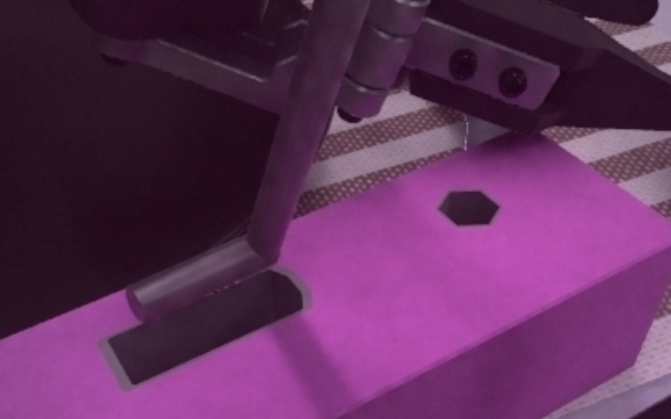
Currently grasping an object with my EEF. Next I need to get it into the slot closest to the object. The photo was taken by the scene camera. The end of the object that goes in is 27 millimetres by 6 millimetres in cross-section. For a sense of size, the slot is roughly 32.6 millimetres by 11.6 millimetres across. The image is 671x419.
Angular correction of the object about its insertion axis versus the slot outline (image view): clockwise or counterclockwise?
clockwise
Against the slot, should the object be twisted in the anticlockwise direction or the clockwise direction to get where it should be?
clockwise
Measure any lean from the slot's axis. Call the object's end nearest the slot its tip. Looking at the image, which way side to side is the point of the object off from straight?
Left
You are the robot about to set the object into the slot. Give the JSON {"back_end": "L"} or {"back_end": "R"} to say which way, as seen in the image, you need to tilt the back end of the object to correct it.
{"back_end": "L"}
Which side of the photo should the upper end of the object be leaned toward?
The left.
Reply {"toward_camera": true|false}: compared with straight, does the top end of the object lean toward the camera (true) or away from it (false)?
{"toward_camera": true}
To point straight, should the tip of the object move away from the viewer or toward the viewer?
toward
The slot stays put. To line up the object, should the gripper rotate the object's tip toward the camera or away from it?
Rotate the tip 17° toward the camera.
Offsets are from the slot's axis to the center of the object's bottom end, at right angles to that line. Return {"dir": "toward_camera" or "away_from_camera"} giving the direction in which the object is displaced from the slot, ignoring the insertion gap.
{"dir": "away_from_camera"}
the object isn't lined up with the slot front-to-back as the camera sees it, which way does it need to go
forward, toward the camera
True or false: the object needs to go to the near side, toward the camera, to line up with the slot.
True
